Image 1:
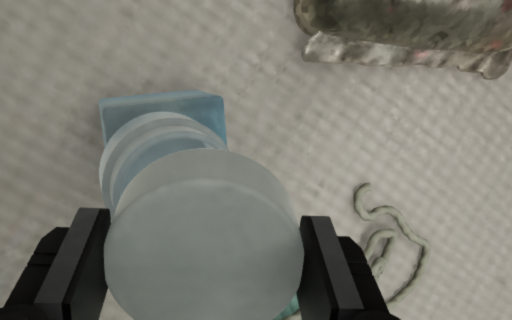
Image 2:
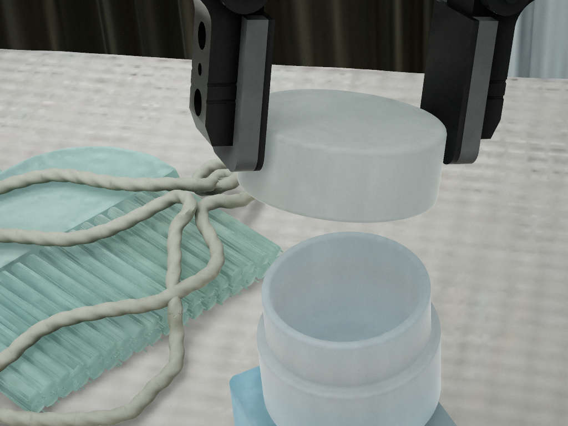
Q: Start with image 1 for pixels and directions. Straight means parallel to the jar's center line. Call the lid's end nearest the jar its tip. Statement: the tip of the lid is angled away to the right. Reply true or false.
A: true
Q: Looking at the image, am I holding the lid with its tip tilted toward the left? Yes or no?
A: No
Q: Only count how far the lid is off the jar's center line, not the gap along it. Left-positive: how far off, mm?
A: -0.6 mm
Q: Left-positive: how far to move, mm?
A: 0.6 mm
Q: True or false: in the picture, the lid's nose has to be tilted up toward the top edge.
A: False
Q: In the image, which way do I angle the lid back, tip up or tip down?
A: Tip down
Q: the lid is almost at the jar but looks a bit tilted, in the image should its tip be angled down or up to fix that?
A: its tip should be angled down.
